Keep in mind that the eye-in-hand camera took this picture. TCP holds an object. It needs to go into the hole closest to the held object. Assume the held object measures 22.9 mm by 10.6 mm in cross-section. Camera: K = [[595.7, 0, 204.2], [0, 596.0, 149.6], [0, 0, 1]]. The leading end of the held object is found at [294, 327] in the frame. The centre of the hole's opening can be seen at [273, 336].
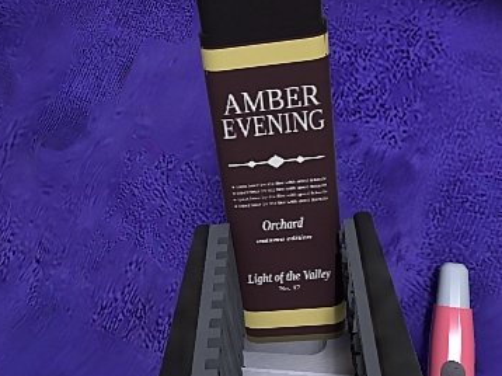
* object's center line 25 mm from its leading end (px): [284, 231]
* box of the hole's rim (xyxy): [220, 320, 327, 355]
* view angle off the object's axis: 50°
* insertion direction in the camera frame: [0.13, 0.94, 0.30]
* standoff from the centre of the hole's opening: 2 mm
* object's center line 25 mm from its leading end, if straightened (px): [284, 226]
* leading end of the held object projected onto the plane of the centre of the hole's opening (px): [295, 335]
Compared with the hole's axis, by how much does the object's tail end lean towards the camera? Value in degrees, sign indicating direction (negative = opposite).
5
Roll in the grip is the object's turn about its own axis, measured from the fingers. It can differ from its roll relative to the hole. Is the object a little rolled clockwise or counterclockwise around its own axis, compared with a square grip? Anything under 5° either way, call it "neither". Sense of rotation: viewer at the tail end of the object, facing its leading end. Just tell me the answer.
neither
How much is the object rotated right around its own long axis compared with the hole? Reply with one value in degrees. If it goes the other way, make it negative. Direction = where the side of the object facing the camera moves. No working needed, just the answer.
10
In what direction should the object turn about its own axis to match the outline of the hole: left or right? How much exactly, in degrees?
10° left
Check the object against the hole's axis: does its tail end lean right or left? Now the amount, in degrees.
1° left
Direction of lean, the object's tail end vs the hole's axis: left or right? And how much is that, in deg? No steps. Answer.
1° left
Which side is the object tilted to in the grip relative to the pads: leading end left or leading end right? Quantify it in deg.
1° left
